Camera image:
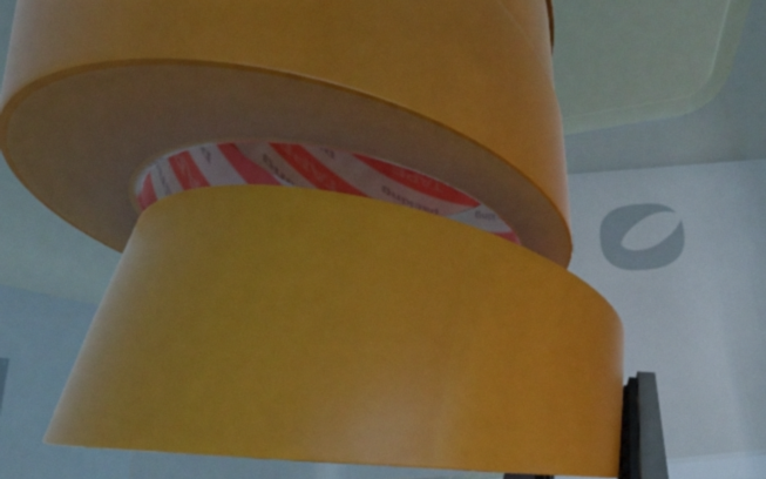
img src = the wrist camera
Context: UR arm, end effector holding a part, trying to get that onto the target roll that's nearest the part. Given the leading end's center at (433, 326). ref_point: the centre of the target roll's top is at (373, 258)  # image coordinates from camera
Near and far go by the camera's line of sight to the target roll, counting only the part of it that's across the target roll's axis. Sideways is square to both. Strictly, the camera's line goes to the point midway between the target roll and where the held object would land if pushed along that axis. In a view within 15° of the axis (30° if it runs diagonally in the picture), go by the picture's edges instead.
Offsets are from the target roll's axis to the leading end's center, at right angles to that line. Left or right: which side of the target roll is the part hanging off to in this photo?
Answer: right
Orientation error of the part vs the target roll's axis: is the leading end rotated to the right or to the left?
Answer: right
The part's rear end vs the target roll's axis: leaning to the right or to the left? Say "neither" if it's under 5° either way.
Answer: left
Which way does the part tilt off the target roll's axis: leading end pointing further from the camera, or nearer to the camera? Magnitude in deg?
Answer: 1° further
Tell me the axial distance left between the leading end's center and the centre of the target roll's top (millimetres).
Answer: 17.4
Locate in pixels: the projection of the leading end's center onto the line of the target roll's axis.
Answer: (372, 323)
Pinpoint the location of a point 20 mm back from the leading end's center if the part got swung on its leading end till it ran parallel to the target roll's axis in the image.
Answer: (435, 402)
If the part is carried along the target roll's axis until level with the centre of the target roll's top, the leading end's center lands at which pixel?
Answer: (432, 264)
